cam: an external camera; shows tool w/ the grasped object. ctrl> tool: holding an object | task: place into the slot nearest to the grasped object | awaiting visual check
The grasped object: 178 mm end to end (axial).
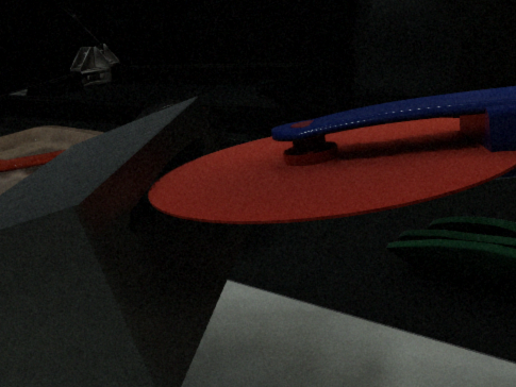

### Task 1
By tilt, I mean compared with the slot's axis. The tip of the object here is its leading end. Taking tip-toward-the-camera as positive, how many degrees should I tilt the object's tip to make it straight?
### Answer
-16 degrees

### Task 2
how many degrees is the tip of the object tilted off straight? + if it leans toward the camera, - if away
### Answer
+16°

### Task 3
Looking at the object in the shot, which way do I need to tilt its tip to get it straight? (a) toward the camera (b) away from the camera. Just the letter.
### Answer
b

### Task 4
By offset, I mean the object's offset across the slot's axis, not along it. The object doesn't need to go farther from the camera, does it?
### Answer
Yes, it does.

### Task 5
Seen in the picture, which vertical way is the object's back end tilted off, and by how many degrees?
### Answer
Down, 8°

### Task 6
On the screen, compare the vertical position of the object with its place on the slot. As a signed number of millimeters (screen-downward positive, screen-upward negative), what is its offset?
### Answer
+1.7 mm

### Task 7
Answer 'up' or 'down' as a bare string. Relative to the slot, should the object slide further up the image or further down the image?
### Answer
up

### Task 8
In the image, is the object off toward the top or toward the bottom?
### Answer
Bottom
